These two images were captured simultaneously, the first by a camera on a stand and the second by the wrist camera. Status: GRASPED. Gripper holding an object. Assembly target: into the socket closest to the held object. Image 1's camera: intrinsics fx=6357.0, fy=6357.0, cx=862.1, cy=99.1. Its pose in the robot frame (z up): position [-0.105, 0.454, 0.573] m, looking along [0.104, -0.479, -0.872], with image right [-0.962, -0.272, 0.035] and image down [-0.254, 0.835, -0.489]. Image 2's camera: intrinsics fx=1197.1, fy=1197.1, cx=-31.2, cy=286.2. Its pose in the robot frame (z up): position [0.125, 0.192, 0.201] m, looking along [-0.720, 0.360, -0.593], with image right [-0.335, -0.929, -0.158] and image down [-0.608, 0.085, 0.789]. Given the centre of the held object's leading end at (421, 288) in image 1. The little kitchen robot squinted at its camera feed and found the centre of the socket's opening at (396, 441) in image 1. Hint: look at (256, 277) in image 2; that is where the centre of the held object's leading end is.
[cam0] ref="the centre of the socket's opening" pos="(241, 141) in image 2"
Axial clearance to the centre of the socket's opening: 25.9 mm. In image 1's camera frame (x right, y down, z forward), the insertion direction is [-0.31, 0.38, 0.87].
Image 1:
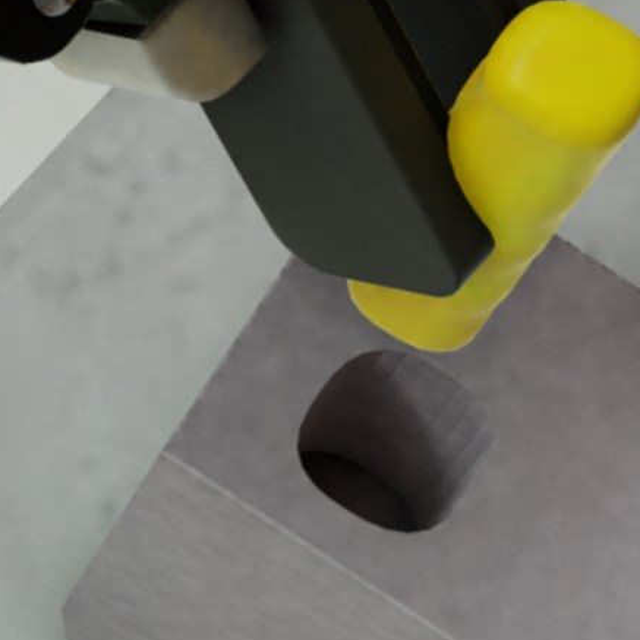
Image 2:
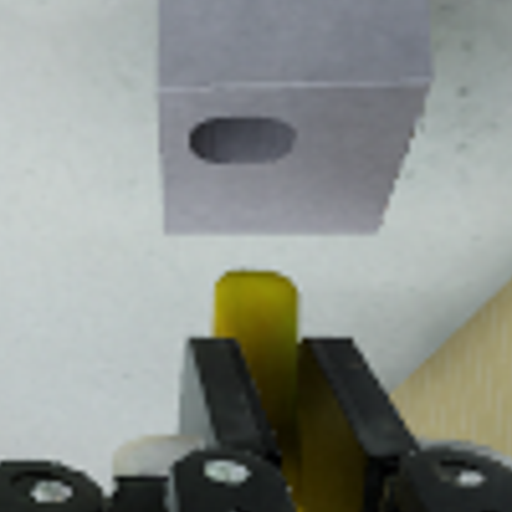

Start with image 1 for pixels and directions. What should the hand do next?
Move the object 4.5 mm to the right and 4.3 mm toward the bottom of the picture. Then push it straight in.
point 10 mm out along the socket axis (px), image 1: (424, 403)
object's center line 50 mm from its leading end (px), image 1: (572, 73)
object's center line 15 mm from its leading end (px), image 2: (255, 374)
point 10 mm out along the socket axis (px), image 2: (241, 197)
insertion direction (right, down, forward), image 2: [0.07, -0.93, 0.35]
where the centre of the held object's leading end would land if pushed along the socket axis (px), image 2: (253, 123)
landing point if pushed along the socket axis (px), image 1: (349, 391)
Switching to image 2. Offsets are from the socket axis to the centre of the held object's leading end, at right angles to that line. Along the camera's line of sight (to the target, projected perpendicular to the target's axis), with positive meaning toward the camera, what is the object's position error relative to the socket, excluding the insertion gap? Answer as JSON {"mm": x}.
{"mm": 5.9}
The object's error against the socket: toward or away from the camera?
Toward
